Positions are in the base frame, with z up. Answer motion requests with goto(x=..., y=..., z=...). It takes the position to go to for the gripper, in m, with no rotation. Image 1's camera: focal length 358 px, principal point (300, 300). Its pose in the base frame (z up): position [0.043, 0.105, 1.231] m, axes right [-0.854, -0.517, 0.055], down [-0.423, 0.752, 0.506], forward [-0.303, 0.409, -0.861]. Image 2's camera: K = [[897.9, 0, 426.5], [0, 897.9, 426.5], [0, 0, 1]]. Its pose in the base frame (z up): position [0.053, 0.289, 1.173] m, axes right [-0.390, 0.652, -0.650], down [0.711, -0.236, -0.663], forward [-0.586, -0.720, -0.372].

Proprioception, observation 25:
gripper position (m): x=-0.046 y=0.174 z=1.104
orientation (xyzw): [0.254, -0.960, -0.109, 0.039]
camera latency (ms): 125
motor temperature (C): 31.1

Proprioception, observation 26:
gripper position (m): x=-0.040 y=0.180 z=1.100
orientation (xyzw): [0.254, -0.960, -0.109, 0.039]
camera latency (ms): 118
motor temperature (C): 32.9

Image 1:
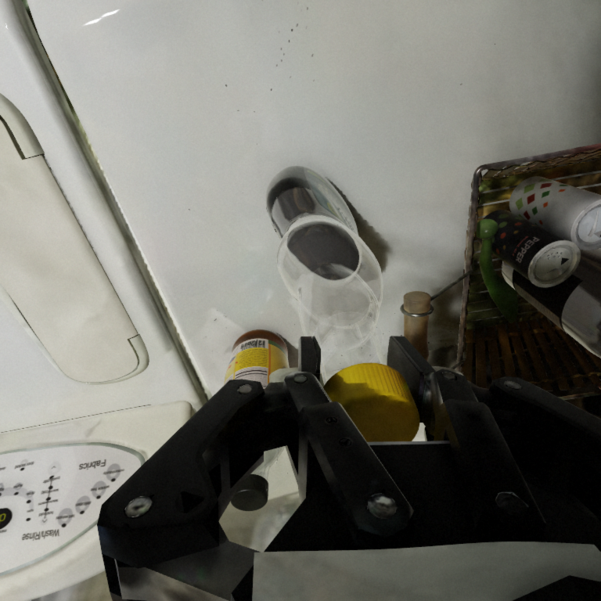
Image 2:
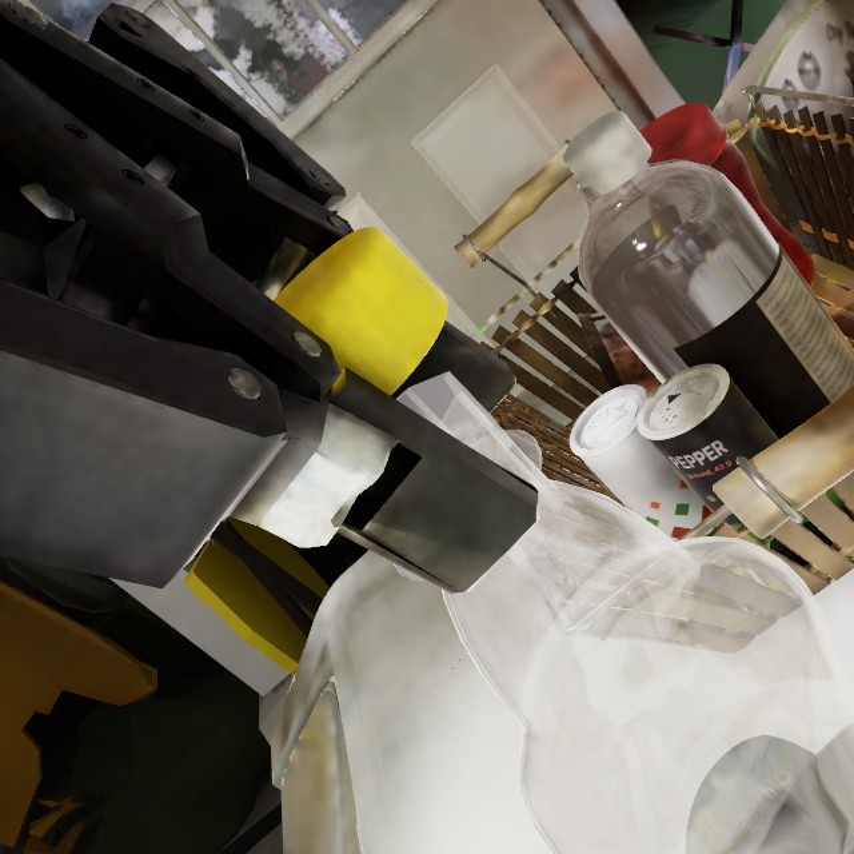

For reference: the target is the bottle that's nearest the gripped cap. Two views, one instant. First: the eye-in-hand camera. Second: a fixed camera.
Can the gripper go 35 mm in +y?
goto(x=-0.040, y=0.215, z=1.100)
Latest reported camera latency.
118 ms
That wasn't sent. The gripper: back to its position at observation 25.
goto(x=-0.046, y=0.174, z=1.104)
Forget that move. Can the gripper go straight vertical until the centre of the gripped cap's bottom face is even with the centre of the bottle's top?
goto(x=-0.040, y=0.180, z=1.089)
